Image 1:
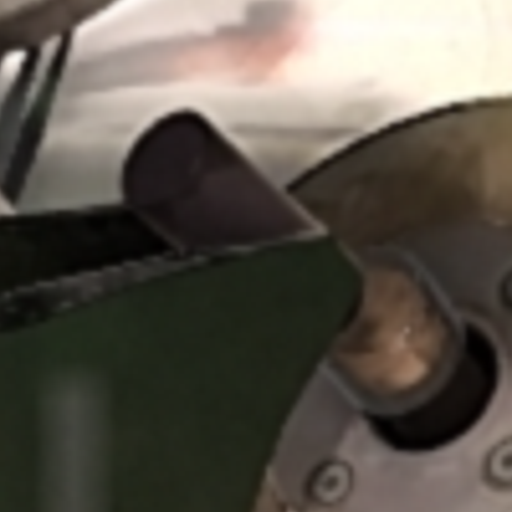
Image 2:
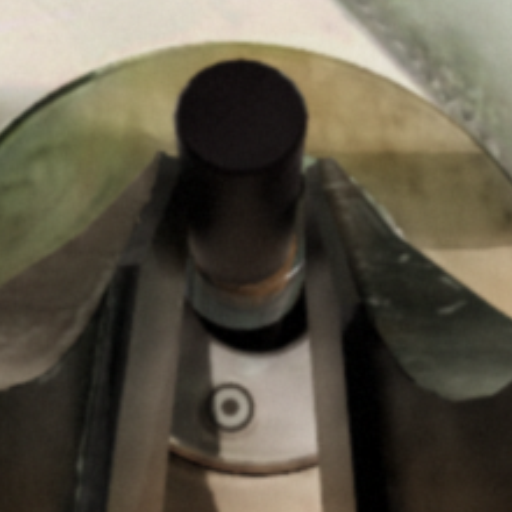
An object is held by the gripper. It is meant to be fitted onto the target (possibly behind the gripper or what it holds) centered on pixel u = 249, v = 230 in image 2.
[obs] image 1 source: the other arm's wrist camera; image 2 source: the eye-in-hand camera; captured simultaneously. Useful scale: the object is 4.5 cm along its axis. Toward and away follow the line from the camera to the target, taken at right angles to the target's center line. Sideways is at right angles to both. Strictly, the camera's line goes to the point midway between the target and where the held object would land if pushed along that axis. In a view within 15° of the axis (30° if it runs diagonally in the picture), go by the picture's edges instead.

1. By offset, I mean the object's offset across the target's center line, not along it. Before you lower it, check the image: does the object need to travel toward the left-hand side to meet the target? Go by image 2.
No
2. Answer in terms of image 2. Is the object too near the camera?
Yes
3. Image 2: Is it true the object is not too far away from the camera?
Yes
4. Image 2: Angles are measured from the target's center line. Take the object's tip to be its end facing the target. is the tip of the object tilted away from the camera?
yes
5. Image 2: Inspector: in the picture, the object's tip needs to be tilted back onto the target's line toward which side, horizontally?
Left
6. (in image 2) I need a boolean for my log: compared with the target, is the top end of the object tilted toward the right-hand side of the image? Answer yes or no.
no
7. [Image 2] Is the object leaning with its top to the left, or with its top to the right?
Top to the left
